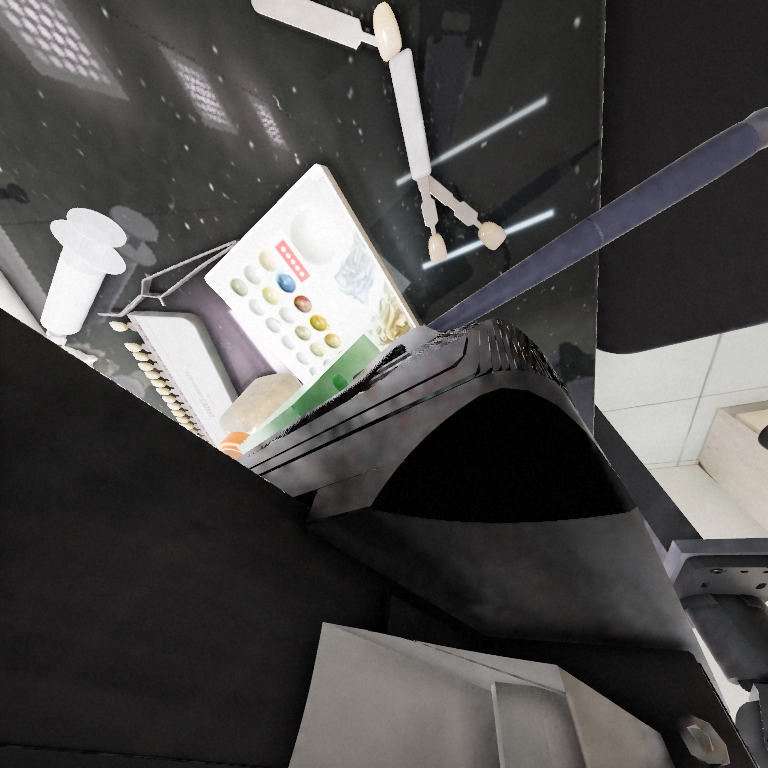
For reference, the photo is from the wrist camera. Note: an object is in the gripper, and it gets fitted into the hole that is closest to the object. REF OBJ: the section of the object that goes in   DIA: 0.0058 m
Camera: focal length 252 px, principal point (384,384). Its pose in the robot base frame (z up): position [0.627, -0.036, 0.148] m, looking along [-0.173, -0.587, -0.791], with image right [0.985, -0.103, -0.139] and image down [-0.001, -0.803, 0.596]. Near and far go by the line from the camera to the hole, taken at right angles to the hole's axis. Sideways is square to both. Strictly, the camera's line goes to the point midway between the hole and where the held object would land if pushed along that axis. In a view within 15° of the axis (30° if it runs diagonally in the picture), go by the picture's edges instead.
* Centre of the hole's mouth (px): (341,383)
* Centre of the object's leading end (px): (354,381)
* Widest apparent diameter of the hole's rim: 21 px
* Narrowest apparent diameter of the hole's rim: 13 px
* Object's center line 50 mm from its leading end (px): (453,320)
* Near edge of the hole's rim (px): (335,387)
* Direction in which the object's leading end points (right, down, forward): [-0.78, 0.45, 0.44]
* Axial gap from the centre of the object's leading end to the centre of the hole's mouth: 0.4 cm
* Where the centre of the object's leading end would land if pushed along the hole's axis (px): (349,384)
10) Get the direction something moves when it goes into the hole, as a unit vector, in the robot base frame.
[-0.81, -0.59, 0.00]
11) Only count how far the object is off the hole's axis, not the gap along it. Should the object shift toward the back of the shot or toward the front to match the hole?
Toward the front
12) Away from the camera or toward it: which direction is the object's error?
Away from the camera.
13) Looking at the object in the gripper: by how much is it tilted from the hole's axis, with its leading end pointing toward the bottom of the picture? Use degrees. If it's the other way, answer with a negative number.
-3
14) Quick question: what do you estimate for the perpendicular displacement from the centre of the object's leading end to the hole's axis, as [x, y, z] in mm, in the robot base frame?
[-2.5, 3.4, 3.6]
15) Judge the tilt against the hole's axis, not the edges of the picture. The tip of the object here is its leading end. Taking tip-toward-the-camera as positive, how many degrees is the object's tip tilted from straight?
3 degrees
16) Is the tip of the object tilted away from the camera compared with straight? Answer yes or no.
no
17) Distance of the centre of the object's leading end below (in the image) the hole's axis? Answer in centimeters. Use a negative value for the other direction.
0.3
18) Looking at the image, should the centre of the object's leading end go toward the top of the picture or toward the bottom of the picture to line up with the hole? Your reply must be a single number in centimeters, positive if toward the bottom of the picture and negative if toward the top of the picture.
-0.3
